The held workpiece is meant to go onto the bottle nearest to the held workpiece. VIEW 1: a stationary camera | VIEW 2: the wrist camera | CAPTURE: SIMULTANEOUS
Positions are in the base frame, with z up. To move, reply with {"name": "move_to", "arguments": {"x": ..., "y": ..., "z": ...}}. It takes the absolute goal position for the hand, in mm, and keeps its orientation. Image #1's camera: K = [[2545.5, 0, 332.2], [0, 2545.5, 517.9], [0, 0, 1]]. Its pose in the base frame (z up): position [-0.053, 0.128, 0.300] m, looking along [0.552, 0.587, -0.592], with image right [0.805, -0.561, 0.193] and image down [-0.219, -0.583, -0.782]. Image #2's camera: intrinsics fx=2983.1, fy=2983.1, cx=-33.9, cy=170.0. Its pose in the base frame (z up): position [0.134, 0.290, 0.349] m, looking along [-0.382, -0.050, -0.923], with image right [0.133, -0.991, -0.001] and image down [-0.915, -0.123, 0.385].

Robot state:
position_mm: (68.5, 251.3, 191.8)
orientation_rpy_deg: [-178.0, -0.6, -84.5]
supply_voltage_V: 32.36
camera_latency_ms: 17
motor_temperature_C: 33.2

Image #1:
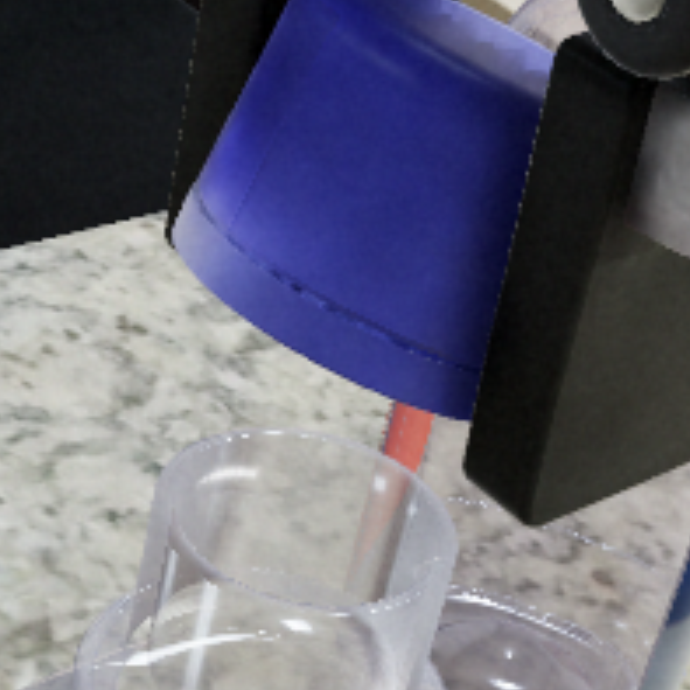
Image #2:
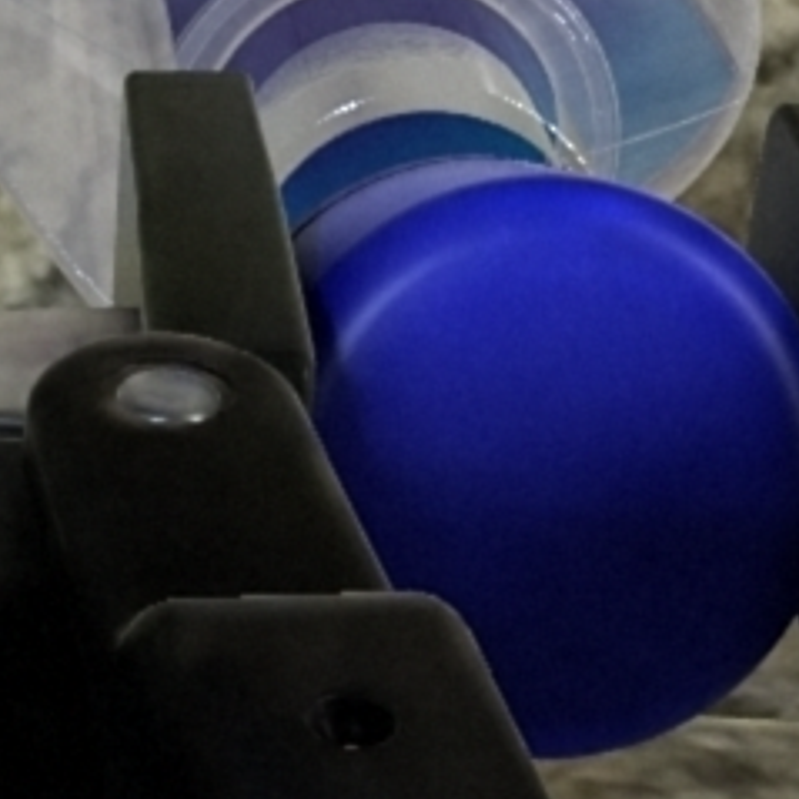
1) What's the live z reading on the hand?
191.8
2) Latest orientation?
[-178.0, -0.6, -84.5]
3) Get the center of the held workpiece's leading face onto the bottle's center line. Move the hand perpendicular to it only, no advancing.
{"name": "move_to", "arguments": {"x": 69.0, "y": 251.5, "z": 191.8}}
